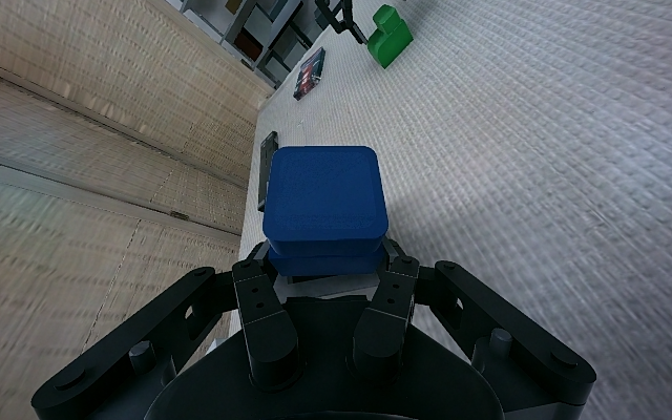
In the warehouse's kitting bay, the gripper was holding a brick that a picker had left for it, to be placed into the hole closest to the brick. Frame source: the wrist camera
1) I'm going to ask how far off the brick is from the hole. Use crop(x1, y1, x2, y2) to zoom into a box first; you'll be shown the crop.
crop(220, 130, 420, 330)
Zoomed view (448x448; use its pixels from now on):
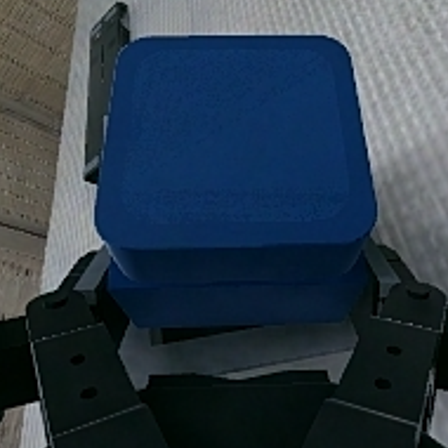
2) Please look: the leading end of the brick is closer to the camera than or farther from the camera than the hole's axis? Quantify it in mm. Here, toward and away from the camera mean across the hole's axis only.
0.9 mm closer
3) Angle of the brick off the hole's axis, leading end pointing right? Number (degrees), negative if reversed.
0
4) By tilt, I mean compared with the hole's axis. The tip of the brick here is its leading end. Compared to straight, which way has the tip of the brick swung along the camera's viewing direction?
Away from the camera
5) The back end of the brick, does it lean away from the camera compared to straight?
No
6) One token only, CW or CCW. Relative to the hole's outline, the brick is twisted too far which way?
CW
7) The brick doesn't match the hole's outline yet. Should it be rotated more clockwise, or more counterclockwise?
It should be rotated more counterclockwise.
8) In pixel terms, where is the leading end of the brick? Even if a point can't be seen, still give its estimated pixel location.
(239,231)
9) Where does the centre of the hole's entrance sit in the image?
(238,241)
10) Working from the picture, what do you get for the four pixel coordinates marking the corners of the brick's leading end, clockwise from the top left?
(151,154), (323,151), (343,322), (136,329)
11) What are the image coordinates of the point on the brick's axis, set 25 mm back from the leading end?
(237,195)
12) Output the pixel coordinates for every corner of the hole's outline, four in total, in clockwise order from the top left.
(141,184), (304,162), (354,309), (150,346)
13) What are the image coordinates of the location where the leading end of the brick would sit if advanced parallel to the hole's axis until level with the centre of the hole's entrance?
(239,243)
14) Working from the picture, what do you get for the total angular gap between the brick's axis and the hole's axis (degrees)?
10
